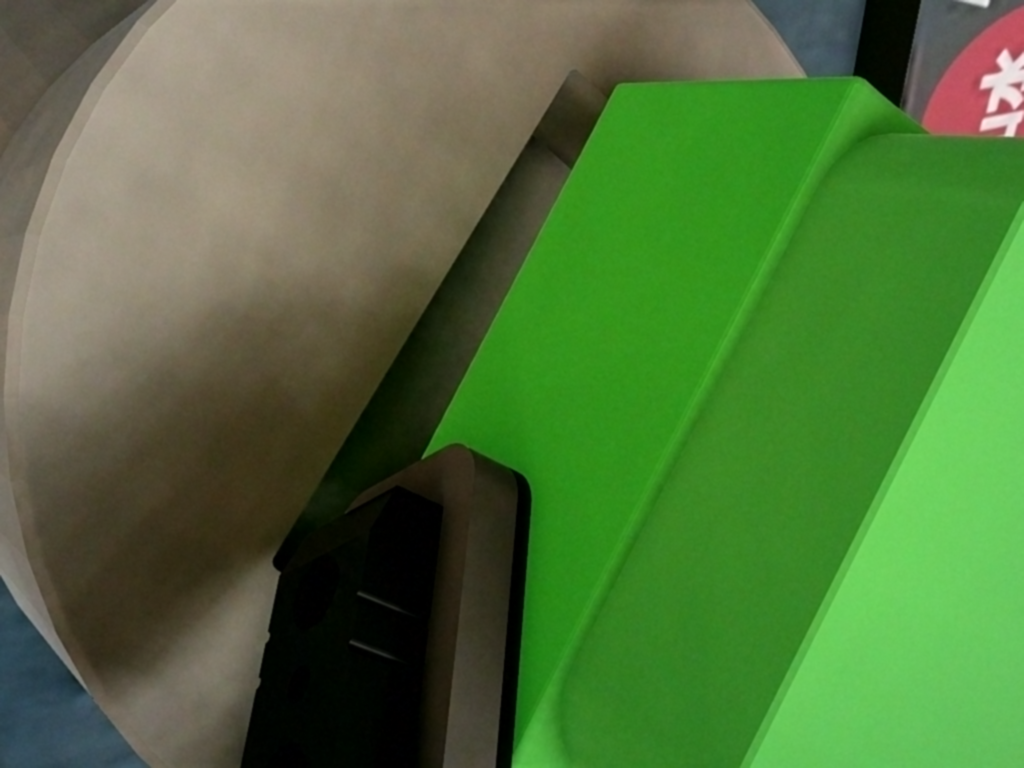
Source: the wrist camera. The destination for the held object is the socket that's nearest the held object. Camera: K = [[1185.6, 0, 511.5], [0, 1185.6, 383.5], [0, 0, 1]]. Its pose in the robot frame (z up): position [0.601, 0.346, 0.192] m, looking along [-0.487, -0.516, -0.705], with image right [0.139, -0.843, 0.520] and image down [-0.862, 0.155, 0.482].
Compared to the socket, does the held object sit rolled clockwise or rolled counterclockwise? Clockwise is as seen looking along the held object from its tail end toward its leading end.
Counterclockwise

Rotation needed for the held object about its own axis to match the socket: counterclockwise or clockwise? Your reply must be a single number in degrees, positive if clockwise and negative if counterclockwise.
+8

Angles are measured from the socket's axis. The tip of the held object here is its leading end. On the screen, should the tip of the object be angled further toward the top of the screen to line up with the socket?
No

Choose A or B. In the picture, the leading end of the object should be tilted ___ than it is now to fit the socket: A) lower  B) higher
A

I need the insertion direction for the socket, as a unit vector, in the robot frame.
[-0.43, 0.00, -0.90]

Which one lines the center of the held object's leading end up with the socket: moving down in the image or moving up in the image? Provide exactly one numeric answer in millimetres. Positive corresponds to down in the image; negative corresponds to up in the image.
-0.8

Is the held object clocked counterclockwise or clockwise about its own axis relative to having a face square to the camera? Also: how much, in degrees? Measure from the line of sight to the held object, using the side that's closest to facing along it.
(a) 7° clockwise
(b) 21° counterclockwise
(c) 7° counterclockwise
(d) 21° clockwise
a

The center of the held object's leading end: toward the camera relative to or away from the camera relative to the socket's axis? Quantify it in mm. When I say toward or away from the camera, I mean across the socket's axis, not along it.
Away, 0.4 mm

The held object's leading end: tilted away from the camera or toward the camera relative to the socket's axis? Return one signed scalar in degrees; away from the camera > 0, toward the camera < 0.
+1

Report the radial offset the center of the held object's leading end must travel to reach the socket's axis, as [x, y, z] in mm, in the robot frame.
[0.8, 0.2, -0.4]

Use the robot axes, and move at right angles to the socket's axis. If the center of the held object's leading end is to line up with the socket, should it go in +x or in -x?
+x

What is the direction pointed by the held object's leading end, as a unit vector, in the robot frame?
[-0.31, -0.06, -0.95]
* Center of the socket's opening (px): [542, 386]
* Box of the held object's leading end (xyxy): [339, 77, 798, 691]
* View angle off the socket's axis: 34°
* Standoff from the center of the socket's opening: 8.5 mm
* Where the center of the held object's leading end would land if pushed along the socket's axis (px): [544, 394]
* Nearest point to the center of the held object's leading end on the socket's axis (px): [584, 391]
